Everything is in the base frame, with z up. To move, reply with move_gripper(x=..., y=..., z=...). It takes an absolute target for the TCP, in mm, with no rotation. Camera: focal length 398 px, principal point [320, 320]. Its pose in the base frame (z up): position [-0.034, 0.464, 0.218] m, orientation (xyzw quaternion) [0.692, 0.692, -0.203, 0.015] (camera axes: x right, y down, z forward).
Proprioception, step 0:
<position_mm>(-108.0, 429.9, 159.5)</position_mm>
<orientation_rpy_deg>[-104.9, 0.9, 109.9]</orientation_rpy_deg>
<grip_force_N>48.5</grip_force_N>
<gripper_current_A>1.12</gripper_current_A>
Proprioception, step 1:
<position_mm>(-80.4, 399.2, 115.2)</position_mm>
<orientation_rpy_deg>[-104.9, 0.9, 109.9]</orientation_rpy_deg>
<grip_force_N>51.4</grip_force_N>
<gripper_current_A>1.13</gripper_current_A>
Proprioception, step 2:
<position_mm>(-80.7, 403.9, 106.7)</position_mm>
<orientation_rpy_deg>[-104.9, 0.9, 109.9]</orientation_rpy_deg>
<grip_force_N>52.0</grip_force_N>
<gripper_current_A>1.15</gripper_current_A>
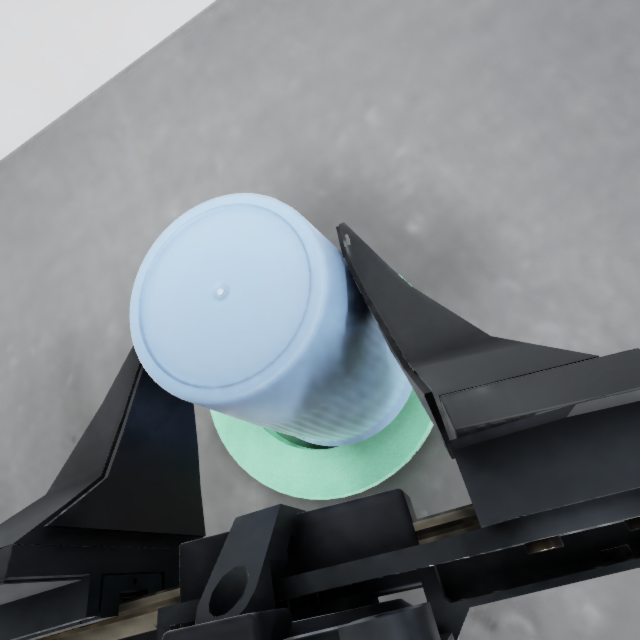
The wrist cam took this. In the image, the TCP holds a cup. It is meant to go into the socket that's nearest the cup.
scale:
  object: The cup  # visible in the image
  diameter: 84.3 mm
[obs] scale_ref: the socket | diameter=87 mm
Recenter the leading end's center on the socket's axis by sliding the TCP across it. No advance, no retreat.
move_gripper(x=-79.2, y=390.9, z=106.7)

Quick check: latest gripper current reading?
1.15 A

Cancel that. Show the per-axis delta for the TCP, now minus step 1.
(-0.3, 4.7, -8.5)
